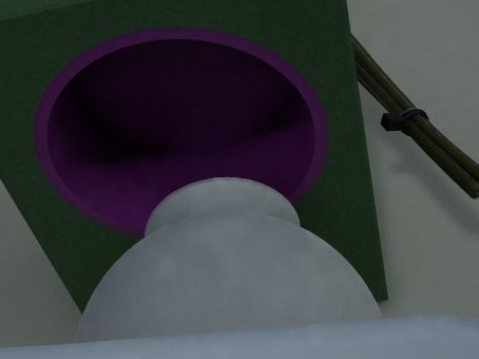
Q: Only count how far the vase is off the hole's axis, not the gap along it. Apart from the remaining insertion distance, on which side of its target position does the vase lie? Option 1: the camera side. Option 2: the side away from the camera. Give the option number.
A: 2
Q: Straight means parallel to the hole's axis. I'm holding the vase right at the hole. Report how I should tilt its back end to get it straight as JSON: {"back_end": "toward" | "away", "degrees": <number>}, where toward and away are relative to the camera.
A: {"back_end": "away", "degrees": 6}
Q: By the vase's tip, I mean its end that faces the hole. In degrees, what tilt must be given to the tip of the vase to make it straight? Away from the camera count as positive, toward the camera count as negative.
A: -6°
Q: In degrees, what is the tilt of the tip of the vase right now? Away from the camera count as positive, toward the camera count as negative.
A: +6°
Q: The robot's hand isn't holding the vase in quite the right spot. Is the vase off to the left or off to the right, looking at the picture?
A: It's off to the right.
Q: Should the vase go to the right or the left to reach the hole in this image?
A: The left
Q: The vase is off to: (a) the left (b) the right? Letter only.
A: b
